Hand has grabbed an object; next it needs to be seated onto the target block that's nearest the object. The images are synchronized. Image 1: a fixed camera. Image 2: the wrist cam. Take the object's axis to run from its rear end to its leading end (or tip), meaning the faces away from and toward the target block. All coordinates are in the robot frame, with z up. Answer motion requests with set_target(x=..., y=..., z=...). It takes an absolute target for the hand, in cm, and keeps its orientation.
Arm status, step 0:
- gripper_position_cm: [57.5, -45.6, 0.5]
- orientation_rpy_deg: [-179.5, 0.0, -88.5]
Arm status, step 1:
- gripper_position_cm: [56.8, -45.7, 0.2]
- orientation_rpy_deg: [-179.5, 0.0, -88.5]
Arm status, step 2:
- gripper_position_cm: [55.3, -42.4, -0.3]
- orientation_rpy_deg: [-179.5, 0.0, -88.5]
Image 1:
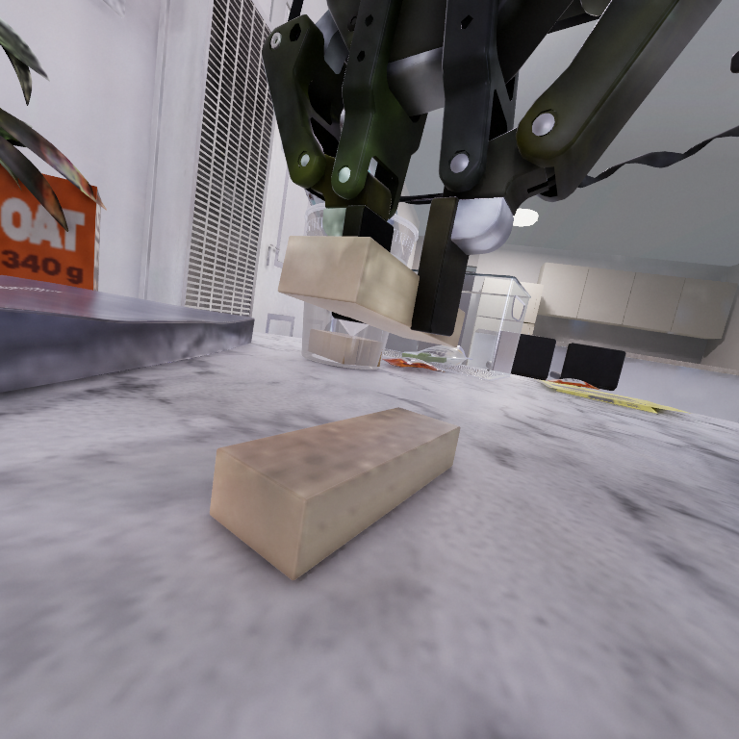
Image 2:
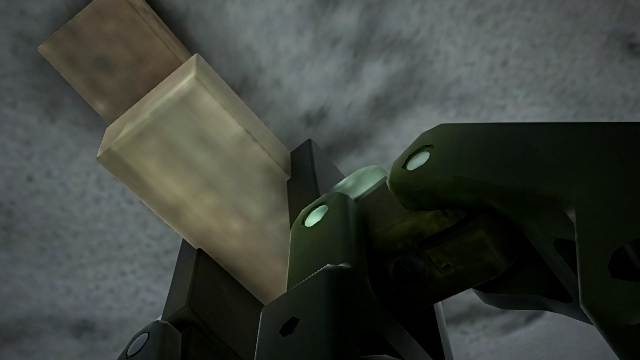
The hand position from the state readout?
[55.3, -42.4, -0.3]

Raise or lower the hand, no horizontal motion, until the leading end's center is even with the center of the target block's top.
set_target(x=55.3, y=-42.4, z=-3.3)
